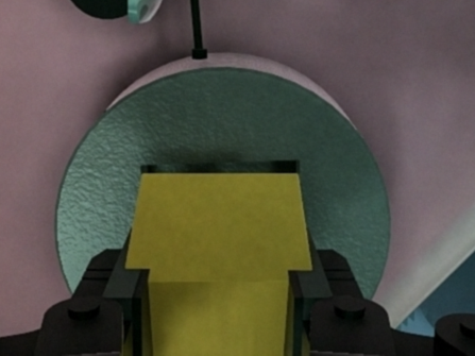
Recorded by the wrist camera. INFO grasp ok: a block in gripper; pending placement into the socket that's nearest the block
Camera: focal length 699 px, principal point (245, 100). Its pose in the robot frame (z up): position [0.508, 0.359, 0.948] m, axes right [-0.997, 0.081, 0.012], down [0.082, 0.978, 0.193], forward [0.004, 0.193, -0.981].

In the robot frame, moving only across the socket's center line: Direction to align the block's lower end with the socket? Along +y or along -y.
+y
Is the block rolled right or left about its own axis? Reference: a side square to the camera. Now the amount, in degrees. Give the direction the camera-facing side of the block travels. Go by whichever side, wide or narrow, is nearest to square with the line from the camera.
1° left
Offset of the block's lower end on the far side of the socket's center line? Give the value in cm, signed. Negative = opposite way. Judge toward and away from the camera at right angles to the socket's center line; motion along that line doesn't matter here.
-0.71
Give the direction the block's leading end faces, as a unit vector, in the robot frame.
[-0.01, -0.32, -0.95]
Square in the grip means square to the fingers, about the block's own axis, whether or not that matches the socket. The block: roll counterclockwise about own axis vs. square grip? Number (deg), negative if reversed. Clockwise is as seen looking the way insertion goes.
0
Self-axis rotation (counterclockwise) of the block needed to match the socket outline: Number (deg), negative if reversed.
2
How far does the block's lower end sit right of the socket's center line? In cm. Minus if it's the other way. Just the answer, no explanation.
-0.07
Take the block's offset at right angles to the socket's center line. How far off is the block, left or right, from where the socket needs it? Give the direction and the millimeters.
0.7 mm left
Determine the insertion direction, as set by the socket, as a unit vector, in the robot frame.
[0.00, 0.00, -1.00]
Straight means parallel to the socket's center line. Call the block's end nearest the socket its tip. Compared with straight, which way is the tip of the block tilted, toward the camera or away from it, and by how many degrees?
Toward the camera, 19°
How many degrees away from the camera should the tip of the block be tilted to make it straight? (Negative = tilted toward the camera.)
19°
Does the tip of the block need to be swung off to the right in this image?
Yes.
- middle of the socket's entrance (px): (223, 234)
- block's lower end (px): (220, 230)
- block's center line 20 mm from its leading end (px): (219, 293)
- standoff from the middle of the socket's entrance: 1.52 cm
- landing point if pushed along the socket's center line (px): (221, 207)
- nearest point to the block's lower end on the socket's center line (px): (221, 258)
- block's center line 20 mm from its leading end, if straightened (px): (218, 266)
